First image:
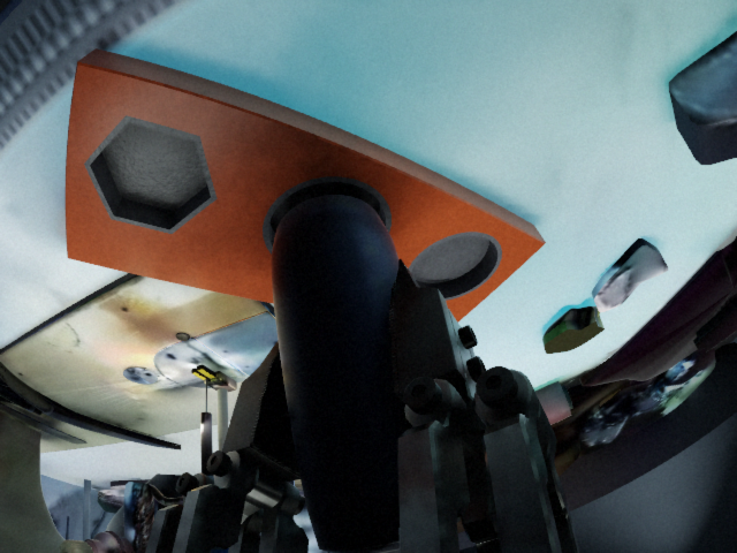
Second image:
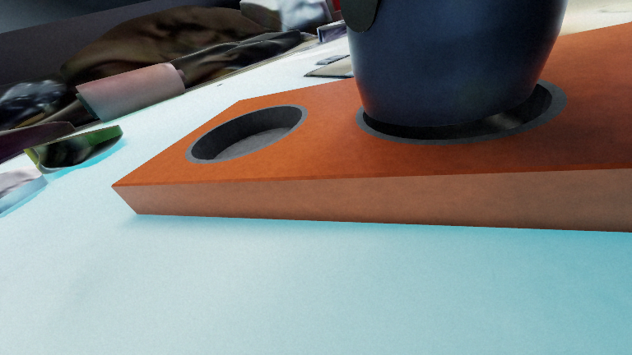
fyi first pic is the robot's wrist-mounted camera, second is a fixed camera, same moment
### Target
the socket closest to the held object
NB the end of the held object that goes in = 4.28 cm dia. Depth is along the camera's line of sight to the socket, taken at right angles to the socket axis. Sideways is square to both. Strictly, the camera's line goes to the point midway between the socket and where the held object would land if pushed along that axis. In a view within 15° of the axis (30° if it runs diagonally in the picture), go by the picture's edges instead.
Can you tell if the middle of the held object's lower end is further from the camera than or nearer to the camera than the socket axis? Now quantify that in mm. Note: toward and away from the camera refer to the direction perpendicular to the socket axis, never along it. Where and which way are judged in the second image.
Further, 2 mm
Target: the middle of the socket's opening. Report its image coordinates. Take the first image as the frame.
(328, 230)
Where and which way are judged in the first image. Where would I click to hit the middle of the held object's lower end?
(329, 235)
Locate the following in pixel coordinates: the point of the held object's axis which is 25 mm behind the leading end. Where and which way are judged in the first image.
(338, 287)
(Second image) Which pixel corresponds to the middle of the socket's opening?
(442, 101)
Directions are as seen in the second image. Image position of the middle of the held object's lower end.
(435, 99)
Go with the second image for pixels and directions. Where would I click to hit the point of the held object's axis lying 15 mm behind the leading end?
(437, 40)
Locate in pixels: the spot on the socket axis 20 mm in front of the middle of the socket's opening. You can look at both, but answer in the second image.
(446, 16)
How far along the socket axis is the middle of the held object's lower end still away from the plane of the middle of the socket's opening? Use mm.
0 mm
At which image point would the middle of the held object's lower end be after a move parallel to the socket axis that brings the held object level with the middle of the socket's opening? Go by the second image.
(435, 100)
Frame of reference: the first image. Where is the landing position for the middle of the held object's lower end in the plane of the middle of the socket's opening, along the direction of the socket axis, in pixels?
(329, 235)
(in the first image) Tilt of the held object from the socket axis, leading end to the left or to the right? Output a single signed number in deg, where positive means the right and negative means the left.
0
